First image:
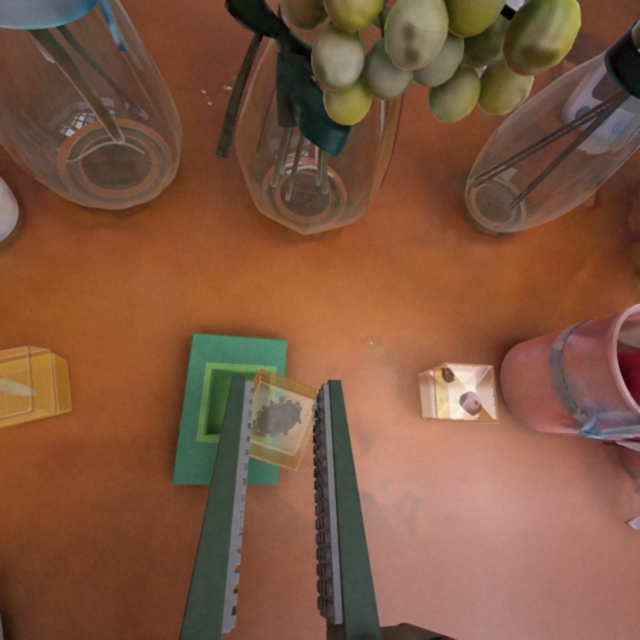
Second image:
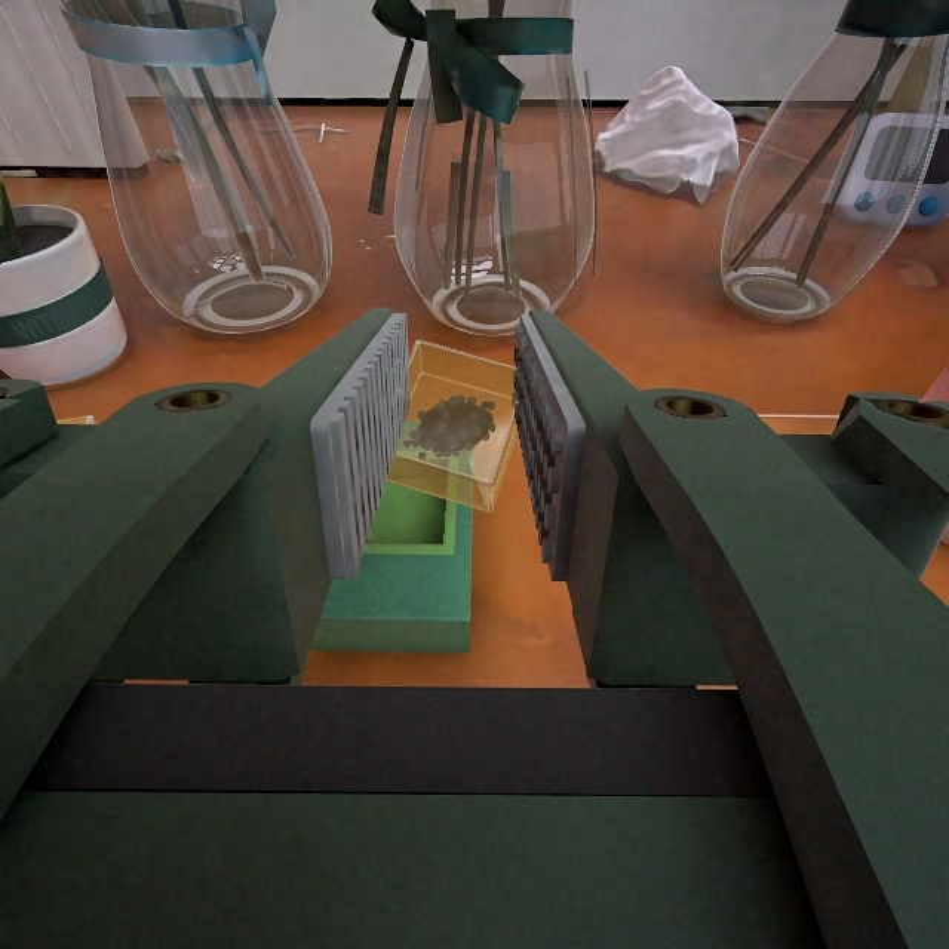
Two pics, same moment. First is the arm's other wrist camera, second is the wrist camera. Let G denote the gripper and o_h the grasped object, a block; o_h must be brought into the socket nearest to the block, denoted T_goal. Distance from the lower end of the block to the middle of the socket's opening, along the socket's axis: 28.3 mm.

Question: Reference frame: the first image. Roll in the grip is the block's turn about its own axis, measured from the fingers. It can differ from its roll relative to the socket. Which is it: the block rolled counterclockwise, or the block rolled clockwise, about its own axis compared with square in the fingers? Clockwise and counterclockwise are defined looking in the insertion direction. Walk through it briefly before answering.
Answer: Across its leading end, its midline runs from x=244, y=401 to x=308, y=423
Square in the fingers, that would run from x=242, y=411 to x=310, y=413
So it's rolled about 17° clockwise
Answer: clockwise
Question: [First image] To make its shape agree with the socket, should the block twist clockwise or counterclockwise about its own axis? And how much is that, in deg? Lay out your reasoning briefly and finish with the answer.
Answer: Across its leading end, its midline runs from x=244, y=401 to x=308, y=423
Matched to the socket, that would run from x=242, y=411 to x=310, y=413
So it's rolled about 17° clockwise
Answer: counterclockwise, 17 degrees
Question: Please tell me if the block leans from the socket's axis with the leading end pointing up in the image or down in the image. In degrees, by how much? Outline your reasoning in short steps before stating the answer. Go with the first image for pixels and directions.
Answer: Leading end at x=276, y=412
10 mm back along its center line: x=277, y=421
If it were straight, that would be at x=278, y=412
The difference has a component of 8.8 px down in the image
At about 2.57 px/mm, that's 8.8 / 2.57 = 3.4 mm
Its rear end leans asin(3.4 / 10) = 20° that way, so its leading end points up in the image
Answer: up, 20 degrees
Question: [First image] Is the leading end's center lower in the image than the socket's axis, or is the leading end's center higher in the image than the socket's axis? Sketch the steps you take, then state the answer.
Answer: Leading end at x=276, y=412, socket at x=238, y=402
Gap along the axis ≈ 28.3 mm
Pushed straight in, it lands at x=273, y=412
Its miss has a component of 10.0 px down in the image
Scale that way ≈ 2.03 px/mm
Offset = 10.0 / 2.03 = 4.9 mm
Answer: lower
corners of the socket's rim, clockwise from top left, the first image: x=211, y=368, x=270, y=372, x=265, y=436, x=203, y=435
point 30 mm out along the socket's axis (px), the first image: x=234, y=400
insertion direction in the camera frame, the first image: [-0.18, 0.26, 0.95]
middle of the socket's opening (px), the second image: x=394, y=498
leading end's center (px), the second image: x=454, y=438
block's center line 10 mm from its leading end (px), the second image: x=453, y=419
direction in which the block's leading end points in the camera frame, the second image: [-0.01, 0.38, 0.92]
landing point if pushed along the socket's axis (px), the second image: x=456, y=510
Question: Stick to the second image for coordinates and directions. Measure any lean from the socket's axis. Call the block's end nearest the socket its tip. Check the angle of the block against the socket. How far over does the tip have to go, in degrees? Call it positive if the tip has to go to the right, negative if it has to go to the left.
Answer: -3°
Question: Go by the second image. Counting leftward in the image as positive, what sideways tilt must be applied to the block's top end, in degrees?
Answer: -3°
